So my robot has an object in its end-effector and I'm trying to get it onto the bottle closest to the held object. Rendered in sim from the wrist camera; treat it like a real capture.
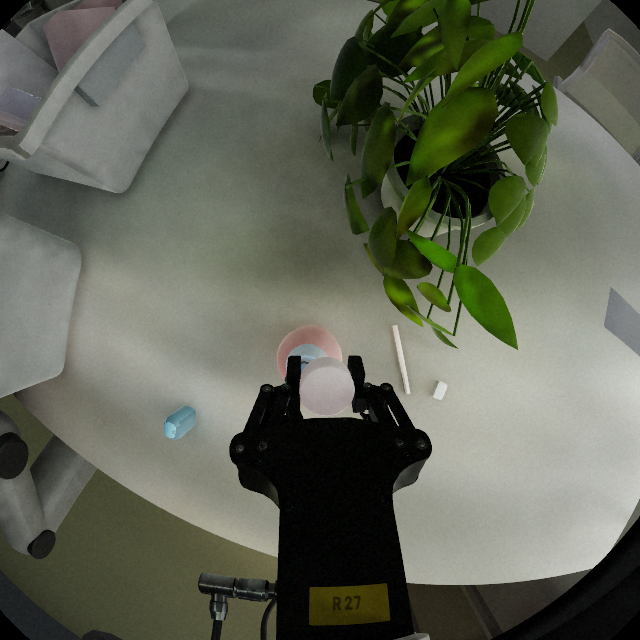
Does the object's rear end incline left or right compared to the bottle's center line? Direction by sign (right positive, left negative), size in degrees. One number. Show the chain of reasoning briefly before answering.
Leading end at [325, 381]
10 mm back along its center line: [326, 387]
If it were straight, that would be at [325, 384]
The difference has a component of 0.7 px right
At about 1.81 px/mm, that's 0.7 / 1.81 = 0.4 mm
Its rear end leans asin(0.4 / 10) = 2° that way, so its leading end points left
Answer: 2
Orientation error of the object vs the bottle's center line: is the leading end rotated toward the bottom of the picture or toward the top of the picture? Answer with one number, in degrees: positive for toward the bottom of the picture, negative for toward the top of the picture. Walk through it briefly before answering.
Leading end at [325, 381]
10 mm back along its center line: [326, 387]
If it were straight, that would be at [325, 384]
The difference has a component of 3.1 px toward the bottom of the picture
At about 1.75 px/mm, that's 3.1 / 1.75 = 1.8 mm
Its rear end leans asin(1.8 / 10) = 10° that way, so its leading end points toward the top of the picture
Answer: -10
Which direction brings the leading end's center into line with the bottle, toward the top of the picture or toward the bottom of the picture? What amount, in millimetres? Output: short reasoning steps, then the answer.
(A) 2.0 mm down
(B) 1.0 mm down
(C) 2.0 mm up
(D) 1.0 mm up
Leading end at [325, 381], bottle at [304, 380]
Gap along the axis ≈ 11.6 mm
Pushed straight on, it lands at [325, 377]
Its miss has a component of 3.1 px toward the top of the picture
Scale that way ≈ 1.56 px/mm
Offset = 3.1 / 1.56 = 2.0 mm
Answer: A
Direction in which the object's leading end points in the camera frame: [-0.04, -0.18, 0.98]
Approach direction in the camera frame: [0.00, 0.00, 1.00]
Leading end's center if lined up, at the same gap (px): [302, 384]
